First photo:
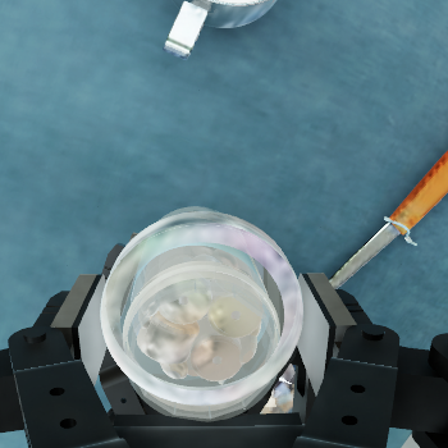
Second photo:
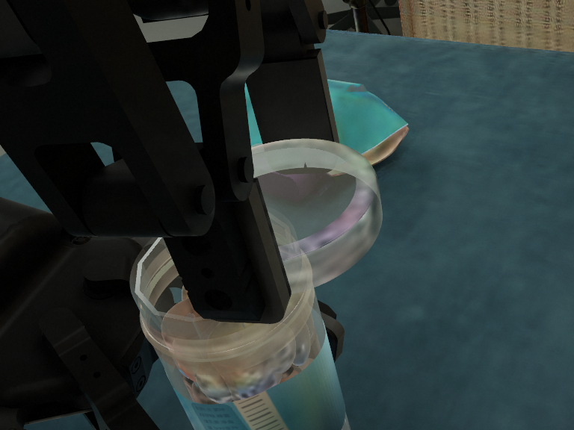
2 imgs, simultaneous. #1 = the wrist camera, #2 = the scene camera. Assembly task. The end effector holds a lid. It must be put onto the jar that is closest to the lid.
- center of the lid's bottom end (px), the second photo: [281, 225]
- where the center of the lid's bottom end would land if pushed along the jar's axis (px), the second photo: [290, 256]

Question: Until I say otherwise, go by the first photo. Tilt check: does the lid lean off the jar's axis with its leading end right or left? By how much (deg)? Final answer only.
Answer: 0°

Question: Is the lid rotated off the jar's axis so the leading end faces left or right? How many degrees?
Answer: 0°
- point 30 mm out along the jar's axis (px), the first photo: [209, 411]
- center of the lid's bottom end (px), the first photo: [201, 305]
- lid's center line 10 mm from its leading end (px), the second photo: [273, 196]
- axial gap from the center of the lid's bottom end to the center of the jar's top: 11.7 mm
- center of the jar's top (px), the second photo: [212, 259]

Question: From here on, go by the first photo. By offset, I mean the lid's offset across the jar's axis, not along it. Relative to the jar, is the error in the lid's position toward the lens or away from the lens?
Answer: Toward the lens

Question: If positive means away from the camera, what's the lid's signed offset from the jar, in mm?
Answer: -24.3 mm
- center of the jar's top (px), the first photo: [205, 358]
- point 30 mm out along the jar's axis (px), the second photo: [180, 178]
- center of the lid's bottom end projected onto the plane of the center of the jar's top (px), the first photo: [200, 290]

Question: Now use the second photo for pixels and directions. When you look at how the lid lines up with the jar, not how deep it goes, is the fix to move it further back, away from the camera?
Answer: Yes

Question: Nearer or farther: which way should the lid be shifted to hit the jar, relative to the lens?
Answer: Farther
